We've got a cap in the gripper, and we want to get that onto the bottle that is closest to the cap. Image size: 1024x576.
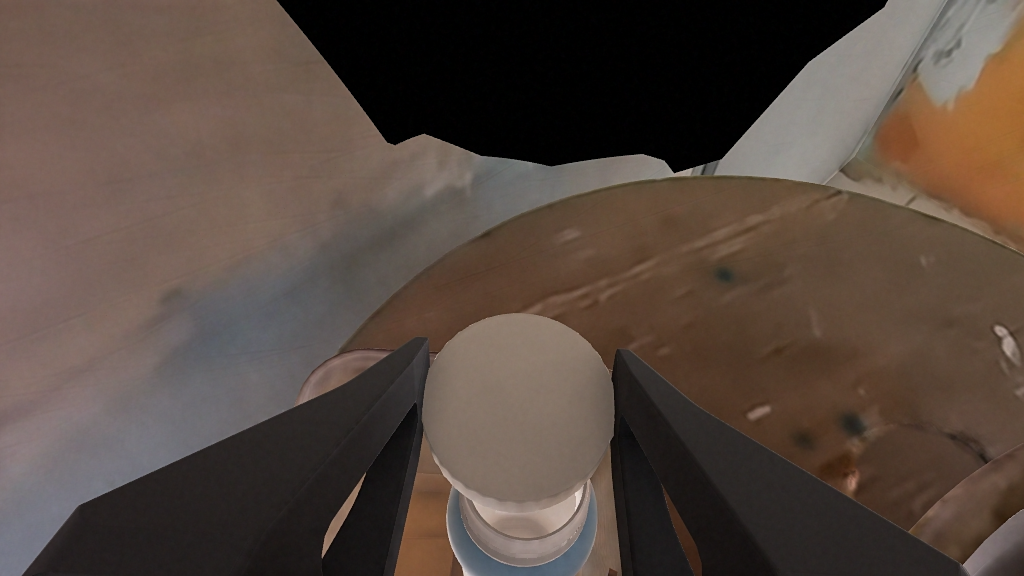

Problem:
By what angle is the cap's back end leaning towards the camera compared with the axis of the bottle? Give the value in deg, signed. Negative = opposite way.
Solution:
6

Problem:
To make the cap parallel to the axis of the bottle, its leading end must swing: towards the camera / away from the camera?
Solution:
towards

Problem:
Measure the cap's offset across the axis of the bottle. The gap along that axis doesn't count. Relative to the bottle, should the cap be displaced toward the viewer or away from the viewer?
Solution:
Toward the viewer

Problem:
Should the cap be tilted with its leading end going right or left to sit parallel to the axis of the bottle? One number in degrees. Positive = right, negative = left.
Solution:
0
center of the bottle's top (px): (526, 476)
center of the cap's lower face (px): (517, 418)
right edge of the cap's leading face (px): (607, 427)
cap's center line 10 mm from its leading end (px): (518, 405)
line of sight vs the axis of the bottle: 17°
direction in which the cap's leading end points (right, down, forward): [-0.01, 0.48, 0.88]
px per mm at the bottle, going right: 3.7
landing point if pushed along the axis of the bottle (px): (514, 467)
